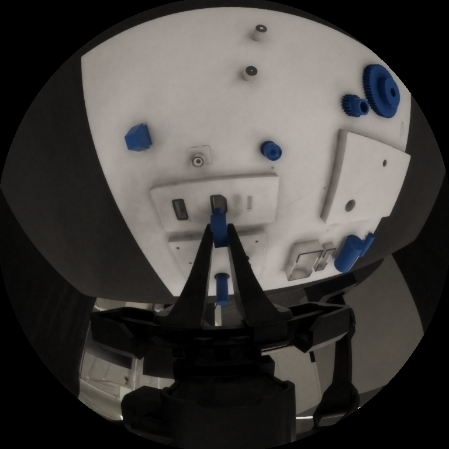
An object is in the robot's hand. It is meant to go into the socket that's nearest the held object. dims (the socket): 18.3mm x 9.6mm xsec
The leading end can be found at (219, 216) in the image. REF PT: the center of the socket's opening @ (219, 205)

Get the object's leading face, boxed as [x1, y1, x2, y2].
[213, 208, 224, 224]
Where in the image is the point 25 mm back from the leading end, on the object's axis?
(220, 235)
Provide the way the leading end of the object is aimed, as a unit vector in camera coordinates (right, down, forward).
[-0.05, -0.63, 0.78]
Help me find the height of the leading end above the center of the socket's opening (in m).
0.0086 m
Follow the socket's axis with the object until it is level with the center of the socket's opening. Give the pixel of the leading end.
(219, 211)
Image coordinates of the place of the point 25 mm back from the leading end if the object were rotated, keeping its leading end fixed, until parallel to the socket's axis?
(220, 235)
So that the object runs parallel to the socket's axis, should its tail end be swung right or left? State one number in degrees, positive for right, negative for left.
-1
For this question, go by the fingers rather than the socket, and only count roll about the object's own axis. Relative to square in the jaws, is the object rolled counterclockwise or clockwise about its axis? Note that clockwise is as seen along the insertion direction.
Counterclockwise
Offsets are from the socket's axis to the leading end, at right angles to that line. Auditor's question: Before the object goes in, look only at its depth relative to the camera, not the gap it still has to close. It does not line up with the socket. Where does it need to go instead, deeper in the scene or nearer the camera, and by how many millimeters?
Nearer the camera, 5.9 mm
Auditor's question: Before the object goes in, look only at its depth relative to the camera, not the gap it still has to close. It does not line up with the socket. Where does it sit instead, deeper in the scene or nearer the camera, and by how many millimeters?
Deeper in the scene, 5.9 mm
